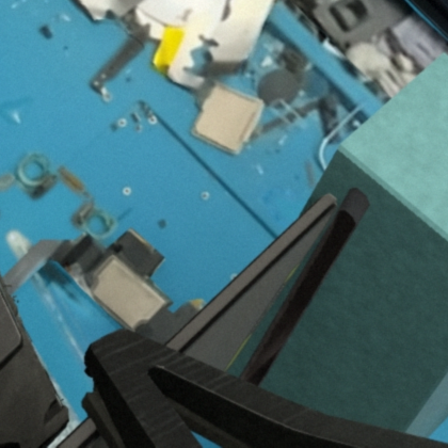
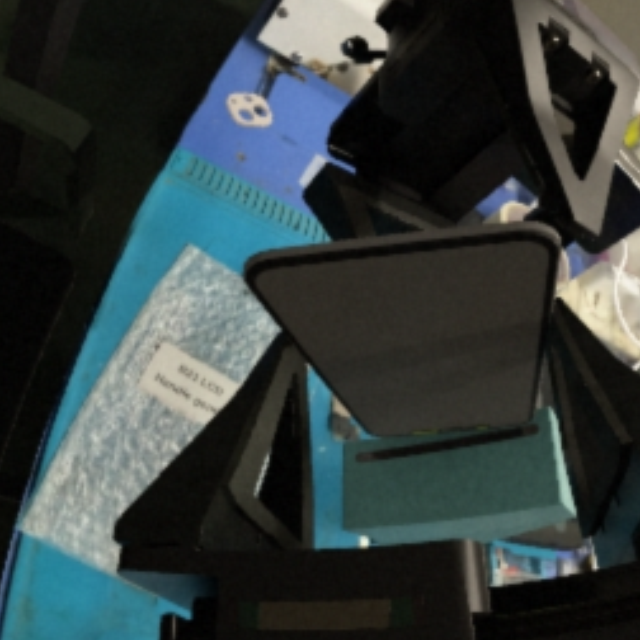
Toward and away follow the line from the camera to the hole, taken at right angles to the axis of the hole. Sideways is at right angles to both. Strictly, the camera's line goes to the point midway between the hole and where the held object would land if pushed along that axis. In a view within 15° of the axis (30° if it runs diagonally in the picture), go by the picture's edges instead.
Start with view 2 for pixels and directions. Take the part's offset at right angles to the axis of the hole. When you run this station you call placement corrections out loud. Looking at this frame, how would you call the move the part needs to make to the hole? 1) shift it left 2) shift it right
1
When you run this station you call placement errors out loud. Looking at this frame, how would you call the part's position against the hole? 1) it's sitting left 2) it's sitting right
2
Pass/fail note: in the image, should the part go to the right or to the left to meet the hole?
To the left
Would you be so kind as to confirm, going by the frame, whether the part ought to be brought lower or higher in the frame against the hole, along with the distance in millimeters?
Lower, 4.3 mm
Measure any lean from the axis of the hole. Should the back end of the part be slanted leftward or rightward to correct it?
It should be slanted leftward.
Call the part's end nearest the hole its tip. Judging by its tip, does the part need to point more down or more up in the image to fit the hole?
down
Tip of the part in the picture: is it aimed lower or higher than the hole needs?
higher
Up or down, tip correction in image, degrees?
Down 3°
